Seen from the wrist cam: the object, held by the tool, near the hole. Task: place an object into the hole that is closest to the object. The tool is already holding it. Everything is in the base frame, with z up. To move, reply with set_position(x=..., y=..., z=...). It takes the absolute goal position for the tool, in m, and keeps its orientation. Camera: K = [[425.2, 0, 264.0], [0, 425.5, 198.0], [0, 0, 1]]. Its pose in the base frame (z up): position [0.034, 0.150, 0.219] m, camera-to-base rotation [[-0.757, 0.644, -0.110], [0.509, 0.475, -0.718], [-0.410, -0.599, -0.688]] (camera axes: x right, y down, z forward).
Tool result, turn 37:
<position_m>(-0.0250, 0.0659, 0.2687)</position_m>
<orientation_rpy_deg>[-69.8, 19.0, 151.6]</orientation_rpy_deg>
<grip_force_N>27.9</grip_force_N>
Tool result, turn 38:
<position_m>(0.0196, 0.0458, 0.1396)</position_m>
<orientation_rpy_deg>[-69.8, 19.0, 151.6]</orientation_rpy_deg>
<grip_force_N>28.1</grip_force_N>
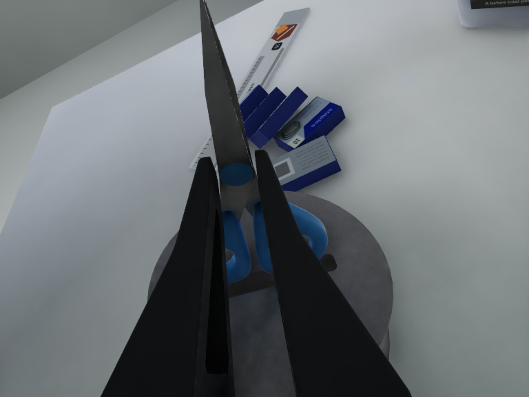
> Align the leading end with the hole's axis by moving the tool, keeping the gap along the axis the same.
set_position(x=0.0174, y=0.0502, z=0.1382)
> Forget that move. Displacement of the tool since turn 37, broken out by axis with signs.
(0.0446, -0.0201, -0.1291)
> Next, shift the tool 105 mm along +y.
set_position(x=0.0196, y=0.1508, z=0.1396)
